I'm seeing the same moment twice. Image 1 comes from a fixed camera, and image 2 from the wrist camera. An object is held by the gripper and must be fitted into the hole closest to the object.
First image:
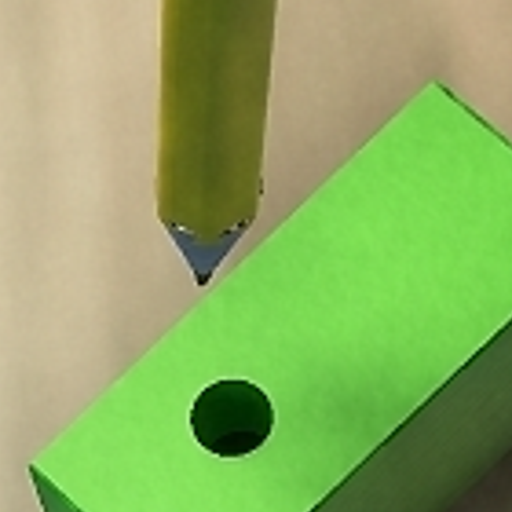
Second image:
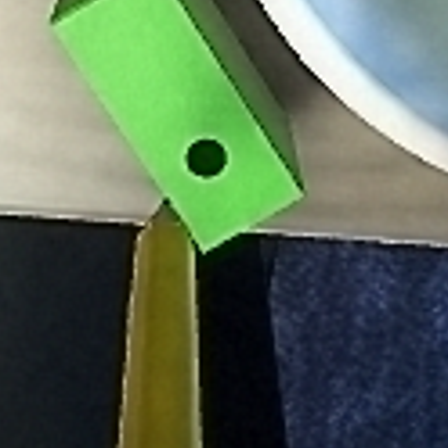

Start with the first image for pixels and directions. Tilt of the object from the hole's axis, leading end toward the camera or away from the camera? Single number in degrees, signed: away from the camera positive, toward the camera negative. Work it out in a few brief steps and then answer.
Leading end at (202, 282)
30 mm back along its center line: (212, 111)
If it were straight, that would be at (172, 118)
The difference has a component of 0.1 px toward the camera
At about 13.82 px/mm, that's 0.1 / 13.82 = 0.0 mm
Its back end leans asin(0.0 / 30) = 0° that way
Answer: 0
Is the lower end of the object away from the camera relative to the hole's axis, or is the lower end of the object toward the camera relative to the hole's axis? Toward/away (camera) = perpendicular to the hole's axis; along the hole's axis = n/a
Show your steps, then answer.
The first image: leading end at (202, 282), hole at (231, 417)
The second image: leading end at (166, 199), hole at (206, 158)
Let g be the gap along the axis, d the offset away from the first image's camera, and s the offset to the right in the first image
s ≈ -0.4 mm
In the first image it looks 10.2 mm out along the axis: 0.33 g + 0.94 d = 10.2
In the second image it looks 5.4 mm out along the axis: 0.4 g - 0.1 d - 0.91 s = 5.4
Solving: g = 14.1 mm, d = 5.9 mm
Answer: away
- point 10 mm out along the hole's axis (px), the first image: (224, 373)
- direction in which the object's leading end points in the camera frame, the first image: [0.14, 0.30, 0.94]
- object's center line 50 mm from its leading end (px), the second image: (162, 376)
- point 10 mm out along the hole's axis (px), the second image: (207, 186)
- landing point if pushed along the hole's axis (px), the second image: (168, 158)
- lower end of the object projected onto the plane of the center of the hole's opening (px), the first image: (214, 349)
